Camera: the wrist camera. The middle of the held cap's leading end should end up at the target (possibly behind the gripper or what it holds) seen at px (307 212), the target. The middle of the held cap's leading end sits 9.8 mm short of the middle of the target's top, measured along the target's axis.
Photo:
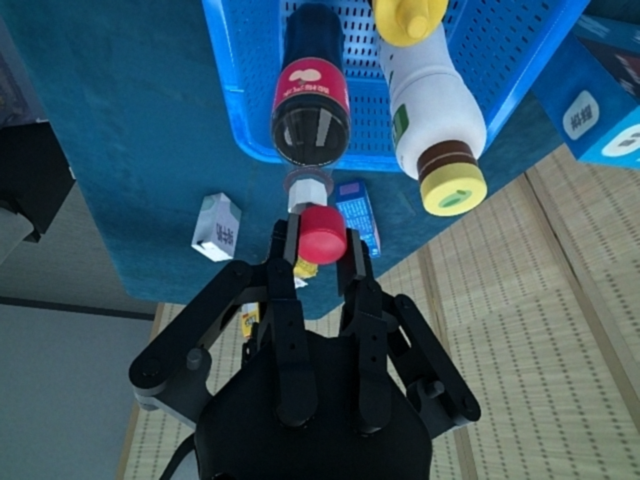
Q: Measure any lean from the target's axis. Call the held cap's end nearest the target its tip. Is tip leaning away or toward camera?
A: away
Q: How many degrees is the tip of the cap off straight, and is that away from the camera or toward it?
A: 14°, away from the camera
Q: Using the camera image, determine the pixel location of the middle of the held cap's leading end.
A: (320, 224)
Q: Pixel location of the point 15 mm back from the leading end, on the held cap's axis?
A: (320, 242)
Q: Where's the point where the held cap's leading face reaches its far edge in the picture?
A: (319, 241)
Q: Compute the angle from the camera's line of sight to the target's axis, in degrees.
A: 53
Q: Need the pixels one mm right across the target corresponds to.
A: 1.6
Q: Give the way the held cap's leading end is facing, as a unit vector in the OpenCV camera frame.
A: [0.00, -0.70, 0.71]
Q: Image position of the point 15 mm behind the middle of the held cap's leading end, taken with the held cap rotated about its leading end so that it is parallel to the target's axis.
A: (320, 245)
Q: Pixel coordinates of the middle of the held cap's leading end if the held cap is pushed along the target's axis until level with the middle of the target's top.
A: (320, 212)
